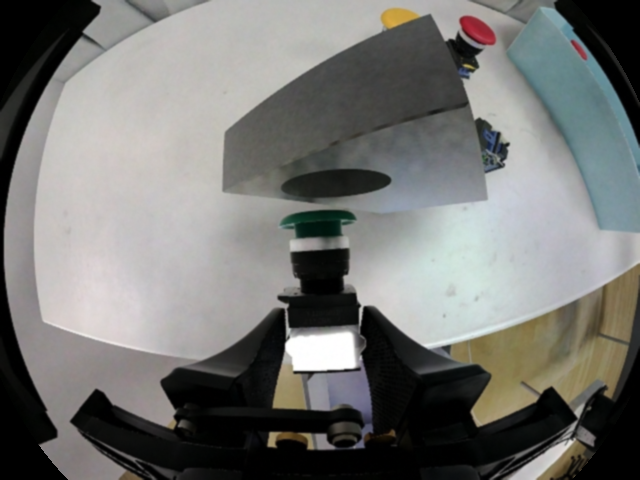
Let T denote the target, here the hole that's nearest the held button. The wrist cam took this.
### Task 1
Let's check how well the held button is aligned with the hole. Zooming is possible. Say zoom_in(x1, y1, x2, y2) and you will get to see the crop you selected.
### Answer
zoom_in(230, 160, 520, 450)
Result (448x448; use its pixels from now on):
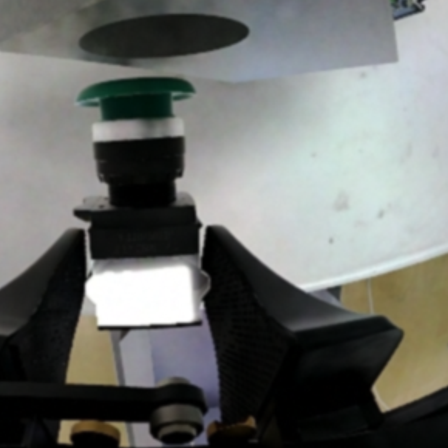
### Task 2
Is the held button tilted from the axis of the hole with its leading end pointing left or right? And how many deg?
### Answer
0°
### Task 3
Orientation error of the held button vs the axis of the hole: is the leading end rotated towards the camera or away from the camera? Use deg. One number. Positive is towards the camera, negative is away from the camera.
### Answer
0
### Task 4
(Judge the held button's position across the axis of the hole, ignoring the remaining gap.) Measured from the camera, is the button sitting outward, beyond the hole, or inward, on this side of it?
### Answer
Outward
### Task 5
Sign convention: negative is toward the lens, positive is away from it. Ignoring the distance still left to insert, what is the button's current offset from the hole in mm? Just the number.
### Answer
25.3
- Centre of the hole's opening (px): (164, 40)
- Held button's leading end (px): (135, 82)
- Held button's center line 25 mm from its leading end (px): (140, 160)
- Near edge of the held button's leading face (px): (132, 73)
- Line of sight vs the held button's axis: 82°
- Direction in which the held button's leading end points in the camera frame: [-0.06, -1.00, 0.03]
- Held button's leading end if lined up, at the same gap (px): (166, 67)
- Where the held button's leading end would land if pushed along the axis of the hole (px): (134, 61)
